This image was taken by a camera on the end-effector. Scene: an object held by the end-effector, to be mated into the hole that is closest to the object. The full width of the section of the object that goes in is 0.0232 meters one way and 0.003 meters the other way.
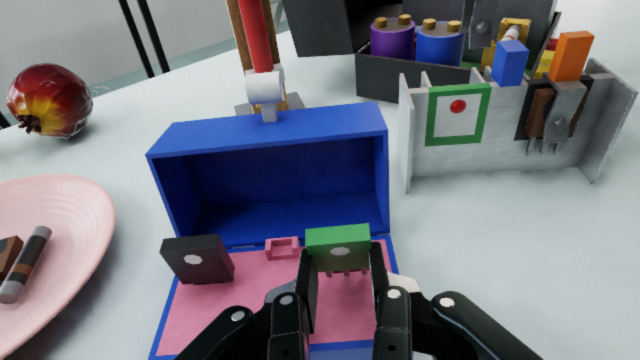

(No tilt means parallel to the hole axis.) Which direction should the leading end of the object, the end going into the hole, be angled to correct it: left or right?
left
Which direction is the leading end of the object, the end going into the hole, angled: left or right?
right
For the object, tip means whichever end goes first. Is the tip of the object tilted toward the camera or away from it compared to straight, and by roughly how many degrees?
Away from the camera, 16°
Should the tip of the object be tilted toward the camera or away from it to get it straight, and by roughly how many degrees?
Toward the camera, 16°
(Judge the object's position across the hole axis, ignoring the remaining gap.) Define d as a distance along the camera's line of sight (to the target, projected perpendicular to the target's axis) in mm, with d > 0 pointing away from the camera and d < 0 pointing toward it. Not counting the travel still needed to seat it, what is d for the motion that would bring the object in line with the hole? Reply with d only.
5
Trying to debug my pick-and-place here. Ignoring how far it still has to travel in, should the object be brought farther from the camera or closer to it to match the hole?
Farther
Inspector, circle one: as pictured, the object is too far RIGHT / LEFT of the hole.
Left
